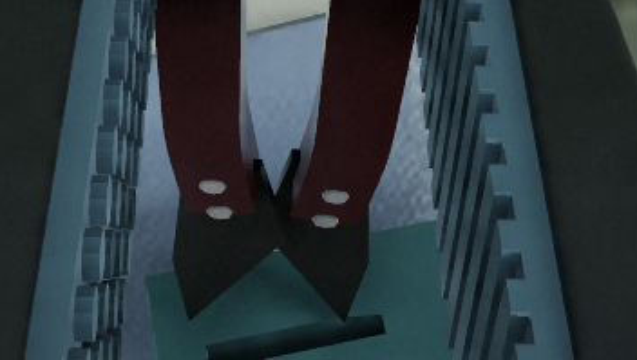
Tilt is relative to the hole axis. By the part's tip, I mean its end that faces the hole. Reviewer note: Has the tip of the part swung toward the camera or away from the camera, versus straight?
The tip has swung 2.8° away from the camera.
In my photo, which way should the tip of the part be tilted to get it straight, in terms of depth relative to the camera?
Toward the camera
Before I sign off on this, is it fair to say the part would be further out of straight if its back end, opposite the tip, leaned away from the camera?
No
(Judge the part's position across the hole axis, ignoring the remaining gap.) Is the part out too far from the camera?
Yes
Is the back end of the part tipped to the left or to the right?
right
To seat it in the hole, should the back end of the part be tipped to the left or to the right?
left
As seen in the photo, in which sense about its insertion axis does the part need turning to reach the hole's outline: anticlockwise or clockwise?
anticlockwise
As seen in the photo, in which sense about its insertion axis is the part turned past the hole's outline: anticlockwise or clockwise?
clockwise
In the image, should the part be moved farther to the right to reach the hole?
Yes
